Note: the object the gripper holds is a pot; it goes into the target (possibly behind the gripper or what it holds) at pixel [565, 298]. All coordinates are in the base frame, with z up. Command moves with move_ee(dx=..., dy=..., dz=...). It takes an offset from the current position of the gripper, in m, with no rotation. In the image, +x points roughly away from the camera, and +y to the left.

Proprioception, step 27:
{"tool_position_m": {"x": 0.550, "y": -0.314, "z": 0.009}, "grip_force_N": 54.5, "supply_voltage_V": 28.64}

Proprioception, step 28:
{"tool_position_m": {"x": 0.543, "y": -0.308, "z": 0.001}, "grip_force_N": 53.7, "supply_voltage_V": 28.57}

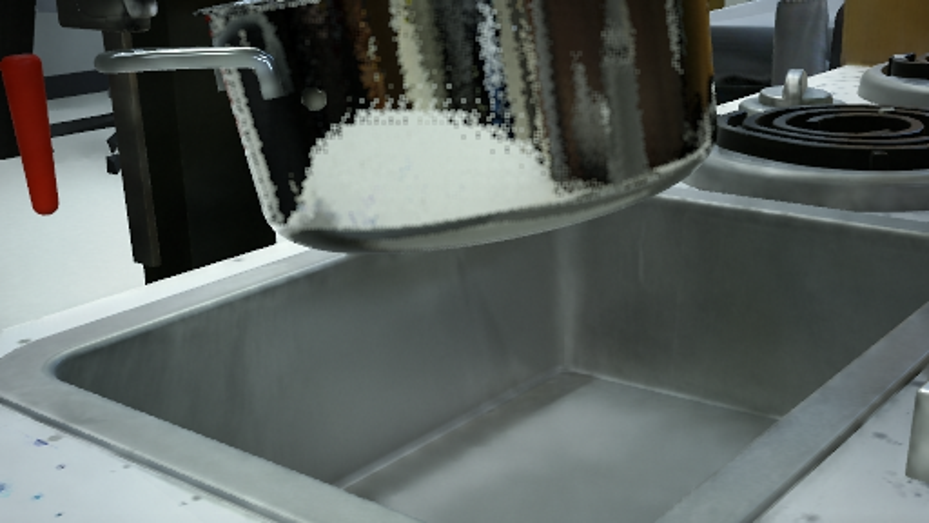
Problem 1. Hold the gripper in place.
move_ee(dx=0.000, dy=0.000, dz=0.000)

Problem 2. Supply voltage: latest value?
28.57 V

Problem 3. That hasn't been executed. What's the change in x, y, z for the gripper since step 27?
{"x": -0.007, "y": 0.006, "z": -0.008}
